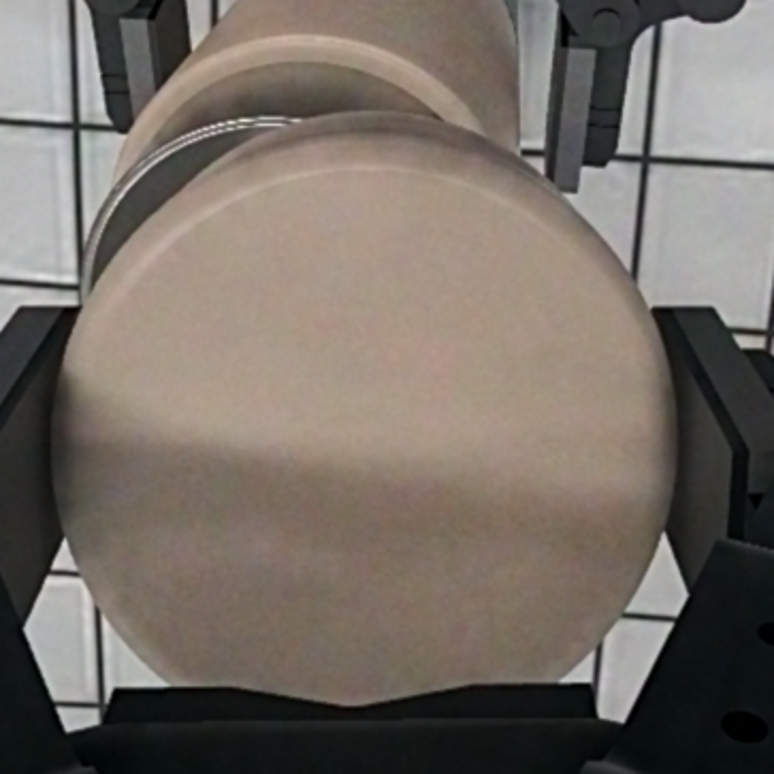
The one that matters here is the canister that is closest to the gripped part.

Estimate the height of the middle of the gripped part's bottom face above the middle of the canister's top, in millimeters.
15.4 mm
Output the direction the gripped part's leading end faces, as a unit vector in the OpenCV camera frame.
[-0.04, -0.05, 1.00]
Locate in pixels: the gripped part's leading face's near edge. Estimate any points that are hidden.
(441, 119)
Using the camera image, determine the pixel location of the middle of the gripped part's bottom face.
(371, 369)
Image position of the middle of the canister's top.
(283, 311)
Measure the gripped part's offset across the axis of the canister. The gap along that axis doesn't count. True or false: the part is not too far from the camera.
True
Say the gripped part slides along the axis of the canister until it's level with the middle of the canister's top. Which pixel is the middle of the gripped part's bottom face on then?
(383, 311)
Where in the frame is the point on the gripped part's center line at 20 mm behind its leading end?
(368, 420)
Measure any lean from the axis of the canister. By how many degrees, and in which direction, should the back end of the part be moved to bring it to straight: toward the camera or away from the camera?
15°, away from the camera
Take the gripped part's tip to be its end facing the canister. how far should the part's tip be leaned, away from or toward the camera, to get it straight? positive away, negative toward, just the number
-15°
